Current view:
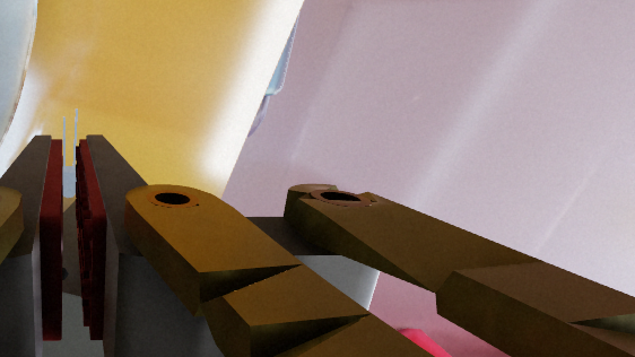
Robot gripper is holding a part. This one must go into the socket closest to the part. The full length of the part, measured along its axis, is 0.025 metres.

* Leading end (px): [68, 197]
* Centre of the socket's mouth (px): [54, 273]
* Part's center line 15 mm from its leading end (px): [69, 146]
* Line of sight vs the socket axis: 55°
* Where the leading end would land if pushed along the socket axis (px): [66, 282]
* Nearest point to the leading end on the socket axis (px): [54, 190]
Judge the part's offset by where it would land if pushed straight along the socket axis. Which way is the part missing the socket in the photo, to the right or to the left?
It's missing it to the right.
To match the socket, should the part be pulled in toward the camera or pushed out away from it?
Pushed out
